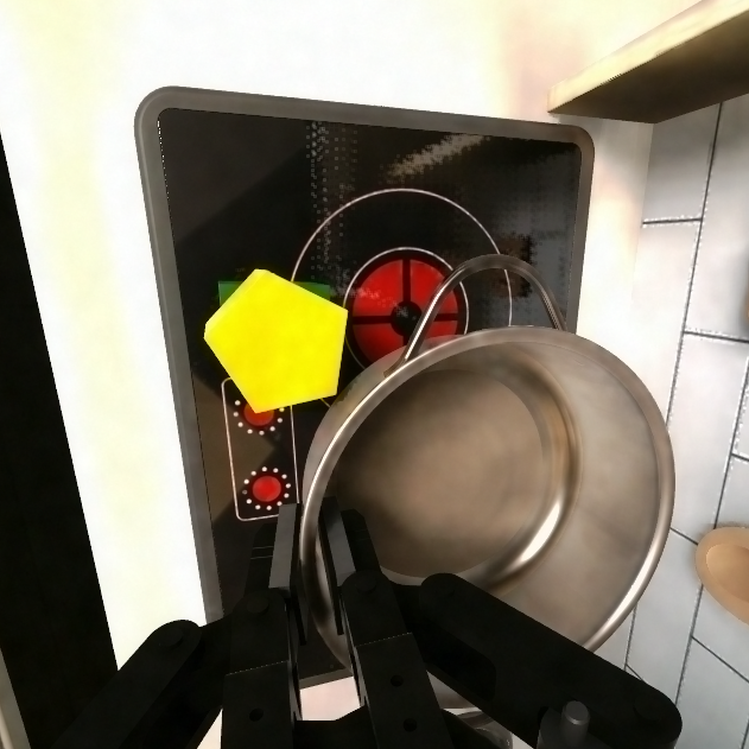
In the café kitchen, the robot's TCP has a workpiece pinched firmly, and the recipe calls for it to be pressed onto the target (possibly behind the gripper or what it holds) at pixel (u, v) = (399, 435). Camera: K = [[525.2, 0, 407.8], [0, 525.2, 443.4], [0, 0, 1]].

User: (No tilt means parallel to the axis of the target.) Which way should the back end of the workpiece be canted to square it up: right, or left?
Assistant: It should be canted right.
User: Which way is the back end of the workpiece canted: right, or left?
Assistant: It's canted left.
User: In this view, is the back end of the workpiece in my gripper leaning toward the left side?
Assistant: Yes
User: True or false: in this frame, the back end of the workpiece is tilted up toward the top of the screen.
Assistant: True
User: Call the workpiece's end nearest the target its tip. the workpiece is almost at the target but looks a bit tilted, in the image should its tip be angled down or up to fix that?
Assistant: its tip should be angled up.
